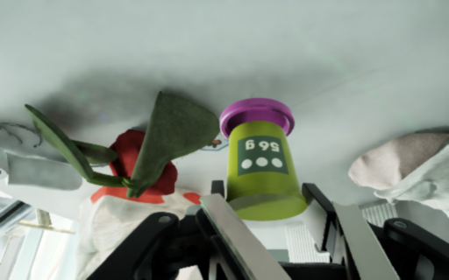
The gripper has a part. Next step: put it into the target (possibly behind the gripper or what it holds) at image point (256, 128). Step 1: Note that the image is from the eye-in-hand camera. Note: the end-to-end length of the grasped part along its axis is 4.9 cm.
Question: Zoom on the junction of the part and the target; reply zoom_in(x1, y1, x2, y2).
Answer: zoom_in(180, 60, 350, 230)
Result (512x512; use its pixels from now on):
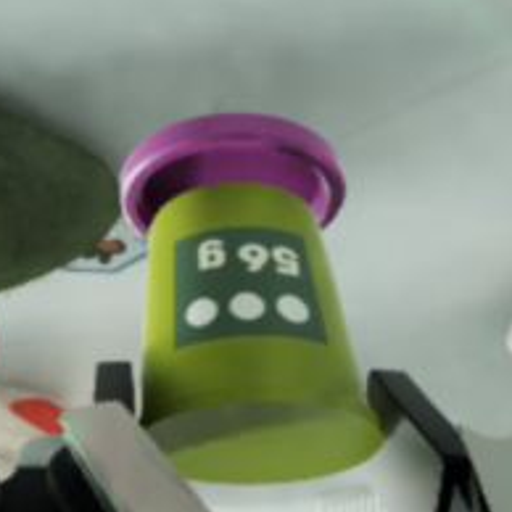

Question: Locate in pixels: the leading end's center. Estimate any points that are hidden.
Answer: (232, 229)

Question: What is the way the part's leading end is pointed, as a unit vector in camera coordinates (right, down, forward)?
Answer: [0.01, -0.84, 0.54]

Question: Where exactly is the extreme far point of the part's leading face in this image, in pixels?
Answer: (234, 272)

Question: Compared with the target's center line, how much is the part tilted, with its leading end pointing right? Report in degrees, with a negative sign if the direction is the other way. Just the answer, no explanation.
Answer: -1.1

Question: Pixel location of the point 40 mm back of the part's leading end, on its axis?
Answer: (243, 401)

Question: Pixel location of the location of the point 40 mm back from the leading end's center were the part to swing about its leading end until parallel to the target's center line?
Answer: (239, 404)

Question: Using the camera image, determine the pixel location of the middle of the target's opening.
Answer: (232, 205)

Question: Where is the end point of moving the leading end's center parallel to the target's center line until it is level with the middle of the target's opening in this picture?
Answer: (231, 206)

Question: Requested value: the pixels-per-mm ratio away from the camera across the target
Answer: 2.4

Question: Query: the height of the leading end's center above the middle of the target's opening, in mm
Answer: 6 mm

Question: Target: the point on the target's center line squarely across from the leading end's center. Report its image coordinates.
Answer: (233, 229)

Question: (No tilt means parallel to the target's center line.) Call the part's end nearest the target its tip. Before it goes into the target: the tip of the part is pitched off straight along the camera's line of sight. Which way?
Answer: Away from the lens

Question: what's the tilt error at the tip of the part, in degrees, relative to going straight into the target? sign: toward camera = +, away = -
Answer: -2.1°

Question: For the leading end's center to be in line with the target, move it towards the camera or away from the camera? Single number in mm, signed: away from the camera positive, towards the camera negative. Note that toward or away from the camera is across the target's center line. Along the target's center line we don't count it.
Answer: 0

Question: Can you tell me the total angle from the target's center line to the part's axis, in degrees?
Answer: 2.4°
